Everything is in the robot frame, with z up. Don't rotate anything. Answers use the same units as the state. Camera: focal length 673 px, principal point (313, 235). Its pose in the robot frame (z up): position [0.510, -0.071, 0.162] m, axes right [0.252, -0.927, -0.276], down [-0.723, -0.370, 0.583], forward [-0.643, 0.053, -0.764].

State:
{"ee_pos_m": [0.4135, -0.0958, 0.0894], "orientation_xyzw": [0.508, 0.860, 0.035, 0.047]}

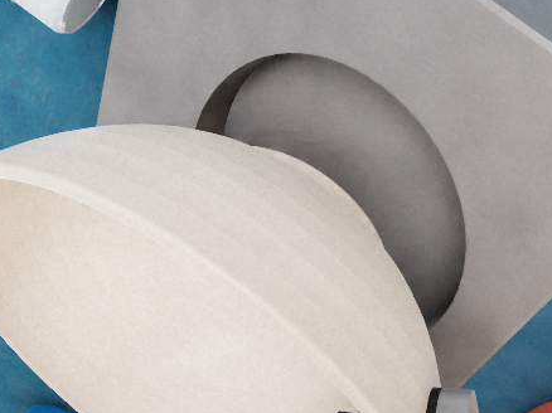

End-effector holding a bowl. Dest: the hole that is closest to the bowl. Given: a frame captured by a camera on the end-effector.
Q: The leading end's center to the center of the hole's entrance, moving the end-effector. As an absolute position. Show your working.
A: Now at [0.4135, -0.0958, 0.0894]
Move by [0.0012, -0.0030, -0.0100]
x: 0.4135 + 0.0012 = 0.4147
y: -0.0958 - 0.0030 = -0.0988
z: 0.0894 - 0.0100 = 0.0794
So: [0.4147, -0.0988, 0.0794]
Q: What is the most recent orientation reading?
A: [0.508, 0.860, 0.035, 0.047]
